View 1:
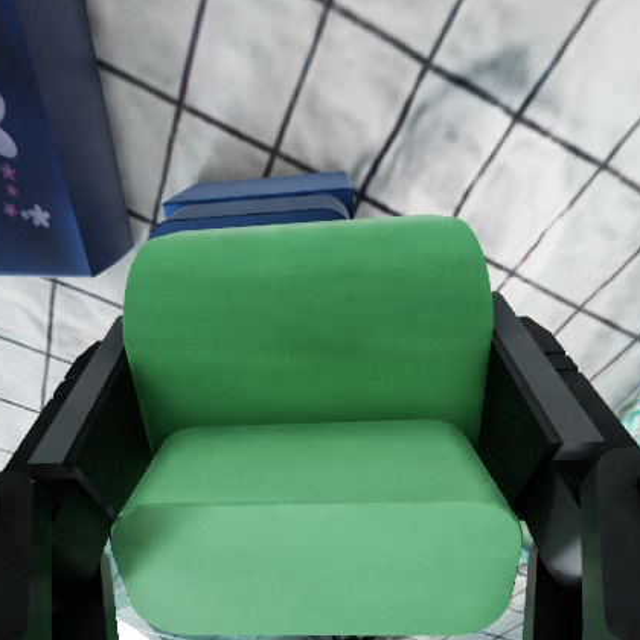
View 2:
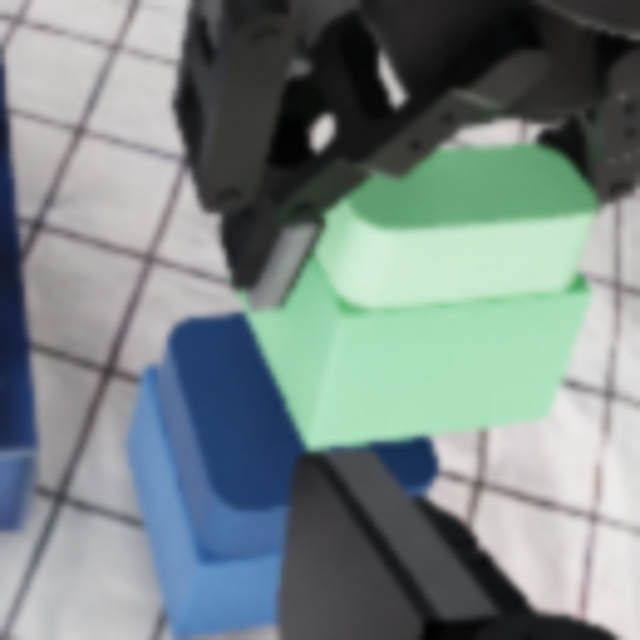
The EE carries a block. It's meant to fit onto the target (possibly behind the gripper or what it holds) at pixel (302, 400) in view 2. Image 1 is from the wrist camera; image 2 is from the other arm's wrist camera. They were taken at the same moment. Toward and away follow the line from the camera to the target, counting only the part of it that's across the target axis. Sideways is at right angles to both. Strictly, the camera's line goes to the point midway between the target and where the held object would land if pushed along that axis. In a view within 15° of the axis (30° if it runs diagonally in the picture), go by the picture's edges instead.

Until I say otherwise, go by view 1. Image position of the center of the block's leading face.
(309, 342)
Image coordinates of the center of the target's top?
(259, 311)
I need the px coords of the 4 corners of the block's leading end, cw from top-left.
(177, 231), (434, 213), (420, 435), (214, 441)
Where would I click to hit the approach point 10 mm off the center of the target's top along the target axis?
(254, 326)
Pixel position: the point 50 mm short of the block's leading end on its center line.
(306, 459)
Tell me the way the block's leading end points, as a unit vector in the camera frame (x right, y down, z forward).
[0.05, -0.37, 0.93]
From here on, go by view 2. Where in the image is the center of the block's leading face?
(384, 346)
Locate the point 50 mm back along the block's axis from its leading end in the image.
(430, 170)
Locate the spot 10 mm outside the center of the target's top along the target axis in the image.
(312, 375)
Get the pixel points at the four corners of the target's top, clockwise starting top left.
(159, 319), (374, 295), (450, 484), (217, 519)
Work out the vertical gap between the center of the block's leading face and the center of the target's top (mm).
19.2 mm
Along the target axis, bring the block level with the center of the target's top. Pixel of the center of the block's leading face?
(364, 395)
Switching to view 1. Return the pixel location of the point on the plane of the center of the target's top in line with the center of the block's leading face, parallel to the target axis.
(311, 311)
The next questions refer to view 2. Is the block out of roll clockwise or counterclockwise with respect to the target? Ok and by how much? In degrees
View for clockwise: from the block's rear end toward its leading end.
0 degrees
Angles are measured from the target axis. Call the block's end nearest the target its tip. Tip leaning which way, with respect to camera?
Toward the camera.
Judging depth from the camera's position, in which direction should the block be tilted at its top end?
Toward the camera's position
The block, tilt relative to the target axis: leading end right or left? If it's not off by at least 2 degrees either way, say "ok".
Right
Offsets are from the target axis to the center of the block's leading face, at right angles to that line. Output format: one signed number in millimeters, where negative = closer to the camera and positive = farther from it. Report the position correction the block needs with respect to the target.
-8.7
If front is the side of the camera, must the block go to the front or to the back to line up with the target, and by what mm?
To the front, 8.7 mm.
